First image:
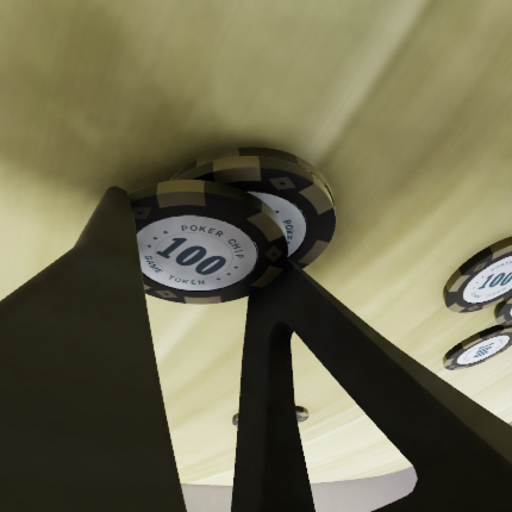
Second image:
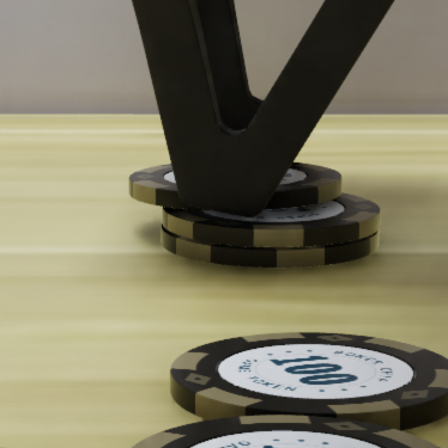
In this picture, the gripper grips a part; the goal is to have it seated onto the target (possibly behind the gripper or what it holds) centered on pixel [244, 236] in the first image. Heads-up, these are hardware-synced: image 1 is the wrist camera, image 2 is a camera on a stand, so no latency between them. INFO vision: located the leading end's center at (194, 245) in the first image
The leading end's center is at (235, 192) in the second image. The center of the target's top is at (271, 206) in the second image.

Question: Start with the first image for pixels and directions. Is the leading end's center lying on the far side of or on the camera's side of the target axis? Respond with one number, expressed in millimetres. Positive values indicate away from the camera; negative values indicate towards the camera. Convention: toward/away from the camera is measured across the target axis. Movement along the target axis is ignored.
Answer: +1.8

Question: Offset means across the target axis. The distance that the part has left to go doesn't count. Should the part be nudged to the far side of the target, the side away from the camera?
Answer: No

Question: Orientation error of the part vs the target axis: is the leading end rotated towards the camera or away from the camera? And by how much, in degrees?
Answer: Towards, 0.3°

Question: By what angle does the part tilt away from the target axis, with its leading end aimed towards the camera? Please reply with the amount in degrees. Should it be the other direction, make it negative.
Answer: +0.3

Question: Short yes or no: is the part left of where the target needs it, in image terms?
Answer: Yes

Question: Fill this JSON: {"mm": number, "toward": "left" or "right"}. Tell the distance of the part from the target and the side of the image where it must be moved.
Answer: {"mm": 10.9, "toward": "right"}

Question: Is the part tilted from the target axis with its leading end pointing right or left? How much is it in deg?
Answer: Right, 1.8°

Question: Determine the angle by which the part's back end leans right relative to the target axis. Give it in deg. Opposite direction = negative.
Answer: -1.8
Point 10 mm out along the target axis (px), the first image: (247, 274)
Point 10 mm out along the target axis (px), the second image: (271, 153)
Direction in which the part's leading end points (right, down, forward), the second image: [0.01, 0.98, 0.17]
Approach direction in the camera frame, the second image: [0.00, 0.98, 0.20]
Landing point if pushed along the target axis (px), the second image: (235, 196)
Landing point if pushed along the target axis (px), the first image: (194, 242)
